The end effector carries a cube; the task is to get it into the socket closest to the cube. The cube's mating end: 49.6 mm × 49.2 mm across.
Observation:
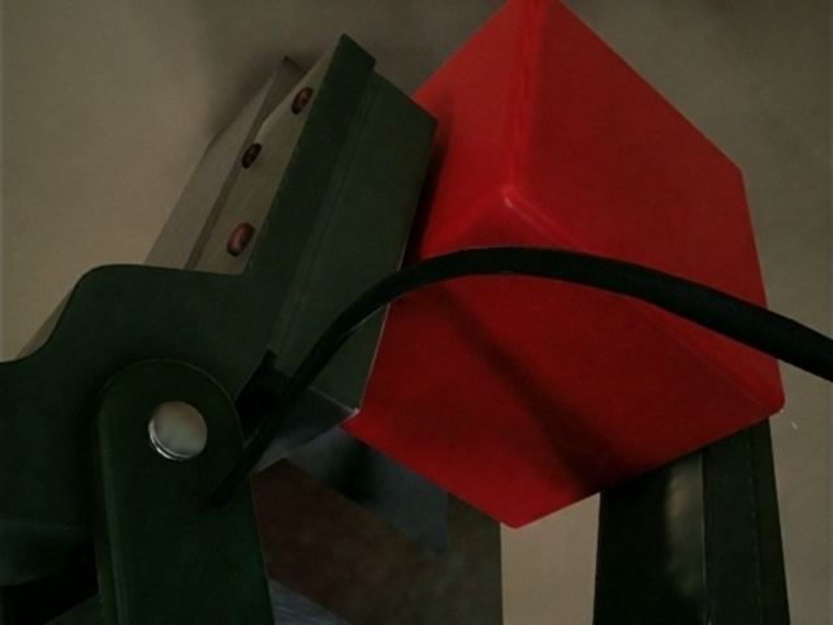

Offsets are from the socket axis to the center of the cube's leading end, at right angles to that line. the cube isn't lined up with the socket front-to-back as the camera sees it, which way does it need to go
back, away from the camera
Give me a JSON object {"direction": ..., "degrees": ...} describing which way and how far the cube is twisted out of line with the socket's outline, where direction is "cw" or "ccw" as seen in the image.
{"direction": "ccw", "degrees": 2}
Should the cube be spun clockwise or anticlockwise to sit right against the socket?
clockwise
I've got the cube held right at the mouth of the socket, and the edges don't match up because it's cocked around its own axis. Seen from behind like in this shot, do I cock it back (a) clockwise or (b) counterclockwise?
a
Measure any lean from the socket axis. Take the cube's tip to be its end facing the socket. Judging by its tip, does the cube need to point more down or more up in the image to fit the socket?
down
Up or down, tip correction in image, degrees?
Down 2°
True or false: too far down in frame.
True
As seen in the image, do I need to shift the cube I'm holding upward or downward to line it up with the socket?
upward
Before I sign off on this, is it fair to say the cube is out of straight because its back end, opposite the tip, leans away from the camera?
No
